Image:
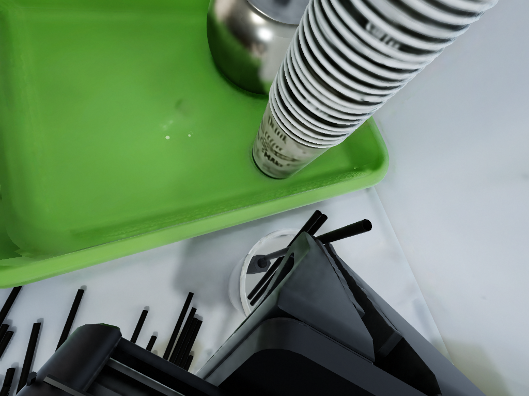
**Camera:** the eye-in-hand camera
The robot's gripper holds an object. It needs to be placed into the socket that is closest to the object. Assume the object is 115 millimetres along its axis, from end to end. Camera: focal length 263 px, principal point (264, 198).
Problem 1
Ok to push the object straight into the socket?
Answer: Not yet. Shift the object 3 mm toward the bottom of the picture and 3 mm to the near side. Then guide it straight in.
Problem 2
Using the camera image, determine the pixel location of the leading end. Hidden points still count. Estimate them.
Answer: (266, 257)
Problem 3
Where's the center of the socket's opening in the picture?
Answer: (262, 263)
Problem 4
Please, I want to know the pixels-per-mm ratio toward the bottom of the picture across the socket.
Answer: 1.4
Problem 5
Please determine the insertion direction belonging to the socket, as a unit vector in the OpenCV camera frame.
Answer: [-0.30, 0.31, 0.90]
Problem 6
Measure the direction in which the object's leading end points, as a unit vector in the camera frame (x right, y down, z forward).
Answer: [-0.29, 0.30, 0.91]
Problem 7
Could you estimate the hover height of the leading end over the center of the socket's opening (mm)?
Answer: 2 mm
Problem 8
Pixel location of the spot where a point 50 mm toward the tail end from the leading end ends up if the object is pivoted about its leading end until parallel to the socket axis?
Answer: (293, 249)
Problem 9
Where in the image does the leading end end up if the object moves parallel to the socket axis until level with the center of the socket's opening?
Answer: (265, 258)
